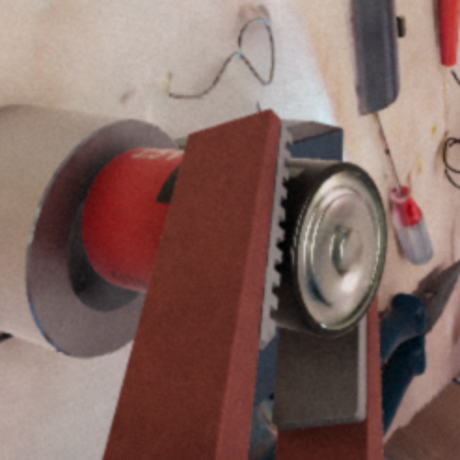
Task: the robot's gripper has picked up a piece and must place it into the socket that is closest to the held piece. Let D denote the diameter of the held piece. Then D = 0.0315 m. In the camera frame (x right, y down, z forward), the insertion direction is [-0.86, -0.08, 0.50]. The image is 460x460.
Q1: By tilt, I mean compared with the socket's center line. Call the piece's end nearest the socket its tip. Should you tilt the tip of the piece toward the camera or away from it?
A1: toward
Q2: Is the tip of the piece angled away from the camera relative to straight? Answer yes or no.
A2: yes
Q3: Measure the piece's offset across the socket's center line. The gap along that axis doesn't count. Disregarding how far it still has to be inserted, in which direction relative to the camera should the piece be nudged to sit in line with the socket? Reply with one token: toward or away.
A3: away
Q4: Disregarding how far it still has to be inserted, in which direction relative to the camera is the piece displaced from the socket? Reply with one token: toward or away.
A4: toward
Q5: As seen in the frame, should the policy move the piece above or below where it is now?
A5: Below
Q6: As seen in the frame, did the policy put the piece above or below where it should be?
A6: Above
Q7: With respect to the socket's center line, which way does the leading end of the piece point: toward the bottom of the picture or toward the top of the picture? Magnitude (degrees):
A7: Down, 2°
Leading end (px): (137,216)
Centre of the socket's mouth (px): (122,237)
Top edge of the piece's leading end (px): (154,150)
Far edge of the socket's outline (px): (165,246)
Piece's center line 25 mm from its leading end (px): (216,228)
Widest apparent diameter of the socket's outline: 152 px
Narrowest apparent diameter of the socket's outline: 95 px
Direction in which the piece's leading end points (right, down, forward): [-0.79, 0.02, 0.62]
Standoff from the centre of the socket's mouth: 5 mm
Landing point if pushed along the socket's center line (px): (122,212)
